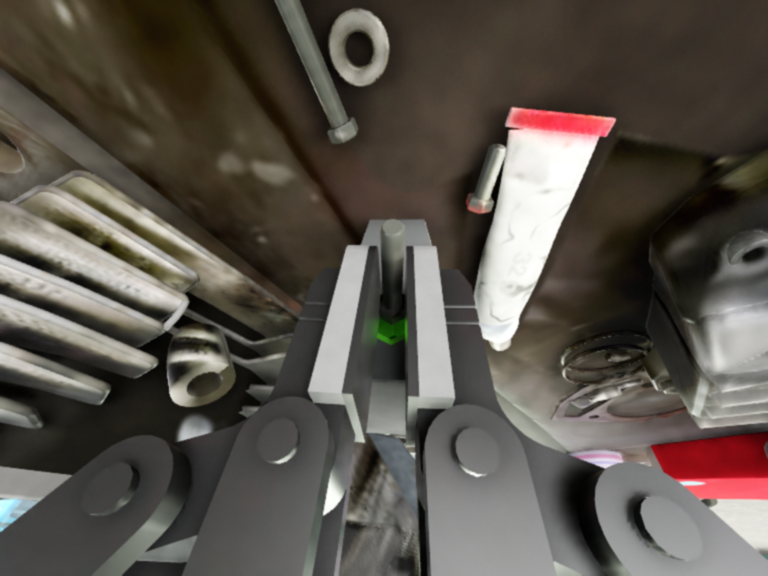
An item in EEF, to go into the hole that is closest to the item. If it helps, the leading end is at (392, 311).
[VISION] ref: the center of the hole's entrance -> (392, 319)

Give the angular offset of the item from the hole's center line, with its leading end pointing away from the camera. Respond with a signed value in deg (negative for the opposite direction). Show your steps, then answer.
Leading end at (392, 311)
20 mm back along its center line: (391, 262)
If it were straight, that would be at (390, 256)
The difference has a component of 5.0 px towards the camera
At about 2.97 px/mm, that's 5.0 / 2.97 = 1.7 mm
Its tail end leans asin(1.7 / 20) = 5° that way, so its leading end points away from the camera
Answer: 5
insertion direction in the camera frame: [0.04, 0.68, 0.74]
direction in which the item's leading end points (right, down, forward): [0.04, 0.61, 0.79]
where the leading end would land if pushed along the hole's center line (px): (392, 313)
